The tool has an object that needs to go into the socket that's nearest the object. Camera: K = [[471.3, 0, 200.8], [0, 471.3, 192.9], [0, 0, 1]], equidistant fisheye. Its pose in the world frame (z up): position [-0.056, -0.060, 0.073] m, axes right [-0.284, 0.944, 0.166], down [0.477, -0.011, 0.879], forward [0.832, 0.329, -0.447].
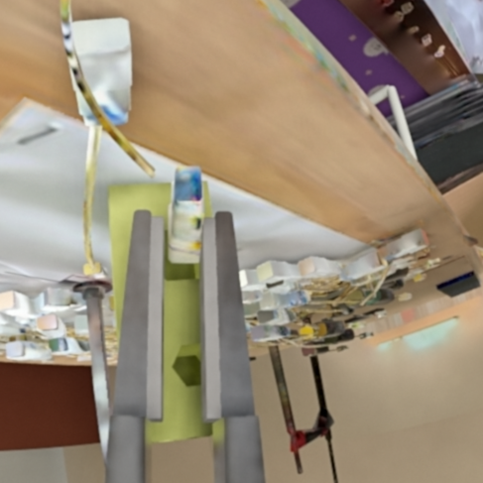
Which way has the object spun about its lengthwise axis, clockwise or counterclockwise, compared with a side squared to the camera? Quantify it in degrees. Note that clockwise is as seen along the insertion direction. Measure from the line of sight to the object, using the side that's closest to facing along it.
Counterclockwise, 5°
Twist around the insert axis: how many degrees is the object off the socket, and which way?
6°, clockwise
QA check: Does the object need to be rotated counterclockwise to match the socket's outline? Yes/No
Yes
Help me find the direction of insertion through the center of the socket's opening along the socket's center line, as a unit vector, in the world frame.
[0.99, 0.16, 0.00]
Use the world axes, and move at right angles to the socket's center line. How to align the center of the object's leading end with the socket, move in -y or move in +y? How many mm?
+y, 0.1 mm
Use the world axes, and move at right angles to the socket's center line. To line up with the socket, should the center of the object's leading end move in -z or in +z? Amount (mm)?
0.0 mm
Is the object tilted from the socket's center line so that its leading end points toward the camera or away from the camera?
Toward
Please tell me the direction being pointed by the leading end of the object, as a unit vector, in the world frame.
[0.97, 0.21, 0.10]
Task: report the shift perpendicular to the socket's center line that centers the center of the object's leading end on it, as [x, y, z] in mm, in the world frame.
[0.0, 0.1, 0.0]
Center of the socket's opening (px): (182, 253)
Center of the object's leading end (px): (184, 245)
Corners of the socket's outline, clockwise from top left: (157, 230), (201, 227), (208, 277), (162, 281)
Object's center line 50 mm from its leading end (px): (192, 125)
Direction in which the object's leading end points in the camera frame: [-0.06, 0.55, 0.83]
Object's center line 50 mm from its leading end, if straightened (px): (211, 145)
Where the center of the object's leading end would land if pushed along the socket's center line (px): (181, 253)
